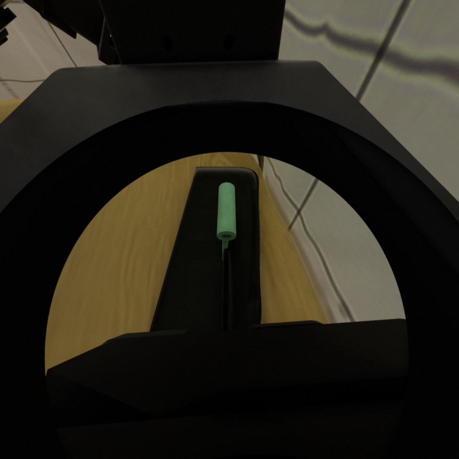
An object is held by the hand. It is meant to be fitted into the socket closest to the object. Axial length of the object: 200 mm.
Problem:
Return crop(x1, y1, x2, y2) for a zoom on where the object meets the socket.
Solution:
crop(190, 210, 290, 310)
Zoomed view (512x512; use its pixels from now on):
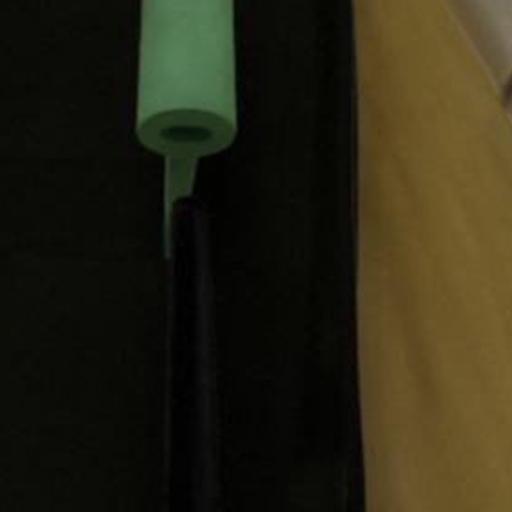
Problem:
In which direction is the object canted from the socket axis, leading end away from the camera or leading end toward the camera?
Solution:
toward
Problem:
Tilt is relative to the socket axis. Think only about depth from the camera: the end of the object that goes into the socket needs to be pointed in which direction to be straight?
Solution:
Away from the camera
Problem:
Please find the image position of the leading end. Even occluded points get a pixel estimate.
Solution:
(188, 196)
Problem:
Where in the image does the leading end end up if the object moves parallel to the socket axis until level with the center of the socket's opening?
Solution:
(188, 140)
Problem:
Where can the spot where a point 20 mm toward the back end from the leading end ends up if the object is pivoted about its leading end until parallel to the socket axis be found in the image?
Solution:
(187, 349)
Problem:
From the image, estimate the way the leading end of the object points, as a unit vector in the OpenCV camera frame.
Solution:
[-0.01, -0.95, 0.30]
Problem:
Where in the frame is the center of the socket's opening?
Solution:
(186, 134)
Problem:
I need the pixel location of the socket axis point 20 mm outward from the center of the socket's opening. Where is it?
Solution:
(185, 276)
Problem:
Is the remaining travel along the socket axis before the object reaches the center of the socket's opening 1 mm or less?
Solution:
no
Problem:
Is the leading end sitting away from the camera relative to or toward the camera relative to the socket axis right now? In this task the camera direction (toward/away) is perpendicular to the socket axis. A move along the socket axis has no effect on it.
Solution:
away
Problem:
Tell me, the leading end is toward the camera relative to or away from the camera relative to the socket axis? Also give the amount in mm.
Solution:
2 mm away
